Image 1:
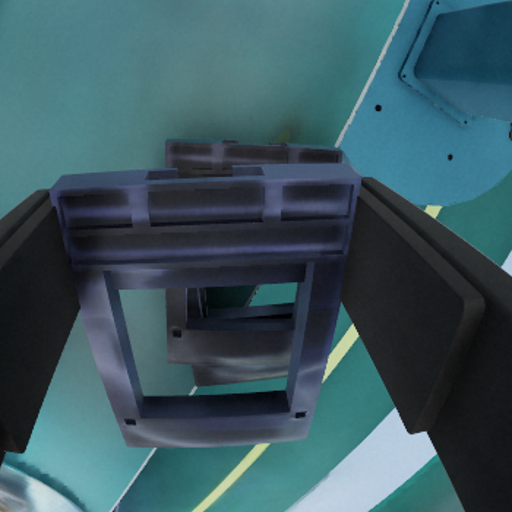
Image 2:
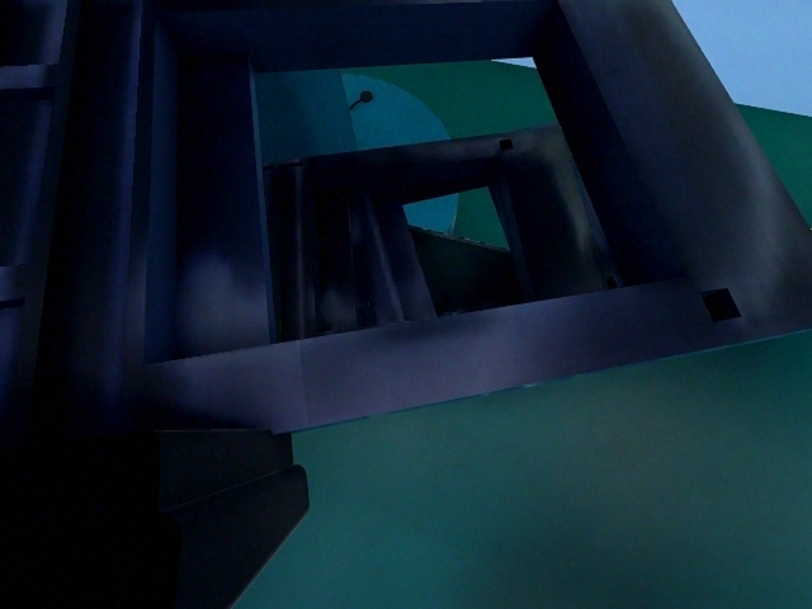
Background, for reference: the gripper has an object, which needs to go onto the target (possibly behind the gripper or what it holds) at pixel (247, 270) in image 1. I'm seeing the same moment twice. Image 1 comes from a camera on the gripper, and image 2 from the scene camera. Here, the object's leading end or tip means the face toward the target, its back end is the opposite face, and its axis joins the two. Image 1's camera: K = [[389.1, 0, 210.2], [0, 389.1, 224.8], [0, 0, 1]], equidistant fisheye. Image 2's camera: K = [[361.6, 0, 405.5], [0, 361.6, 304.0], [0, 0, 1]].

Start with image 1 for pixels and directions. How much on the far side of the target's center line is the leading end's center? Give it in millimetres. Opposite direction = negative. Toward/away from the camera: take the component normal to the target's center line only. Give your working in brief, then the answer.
Image 1: leading end at (211, 333), target at (247, 270)
Image 2: leading end at (397, 183), target at (414, 238)
Let g be the gap along the axis, d the offset away from image 1's camera, and s the offset to the right in image 1
s ≈ -11.4 mm
In image 1 it looks 12.4 mm out along the axis: 0.47 g + 0.88 d + 0.09 s = 12.4
In image 2 it looks -1.9 mm across the axis (right is positive): 0.97 d - 0.26 s = -1.9
Solving: g = 38.0 mm, d = -5.0 mm
Answer: -5.0
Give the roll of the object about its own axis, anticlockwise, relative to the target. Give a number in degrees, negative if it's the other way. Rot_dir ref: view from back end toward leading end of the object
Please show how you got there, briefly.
Across its leading end, its midline runs from (100, 334) to (322, 325)
Matched to the target, that would run from (99, 329) to (321, 331)
So it's rolled about 4° anticlockwise
Answer: 4
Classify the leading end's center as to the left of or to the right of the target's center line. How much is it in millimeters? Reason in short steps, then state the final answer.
Leading end at (211, 333), target at (247, 270)
Gap along the axis ≈ 37.5 mm
Pushed straight on, it lands at (209, 261)
Its miss has a component of 36.1 px to the left
Scale that way ≈ 3.16 px/mm
Offset = 36.1 / 3.16 = 11.4 mm
Answer: left, 11.4 mm
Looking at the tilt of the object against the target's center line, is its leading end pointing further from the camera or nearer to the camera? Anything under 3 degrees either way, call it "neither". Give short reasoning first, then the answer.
Leading end at (211, 333)
10 mm back along its center line: (213, 365)
If it were straight, that would be at (212, 361)
The difference has a component of 4.6 px further from the camera
At about 3.54 px/mm, that's 4.6 / 3.54 = 1.3 mm
Its back end leans asin(1.3 / 10) = 7° that way, so its leading end points nearer to the camera
Answer: nearer
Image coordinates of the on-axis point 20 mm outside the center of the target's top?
(254, 304)
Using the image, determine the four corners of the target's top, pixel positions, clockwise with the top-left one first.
(163, 141), (344, 150), (307, 364), (166, 364)
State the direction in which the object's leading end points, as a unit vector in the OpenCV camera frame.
[-0.03, -0.47, 0.88]
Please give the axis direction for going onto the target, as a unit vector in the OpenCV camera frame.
[-0.01, -0.36, 0.93]
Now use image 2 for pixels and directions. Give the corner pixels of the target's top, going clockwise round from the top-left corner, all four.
(242, 164), (560, 124), (622, 327), (238, 375)
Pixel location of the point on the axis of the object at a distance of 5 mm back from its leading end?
(400, 154)
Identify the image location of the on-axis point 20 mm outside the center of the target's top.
(412, 184)
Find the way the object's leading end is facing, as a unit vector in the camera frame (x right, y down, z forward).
[-0.09, 0.33, 0.94]
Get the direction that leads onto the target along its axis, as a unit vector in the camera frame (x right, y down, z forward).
[0.04, 0.30, 0.95]
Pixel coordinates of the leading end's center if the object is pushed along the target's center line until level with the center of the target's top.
(407, 288)
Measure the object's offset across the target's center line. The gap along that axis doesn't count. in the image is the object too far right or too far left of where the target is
too far left
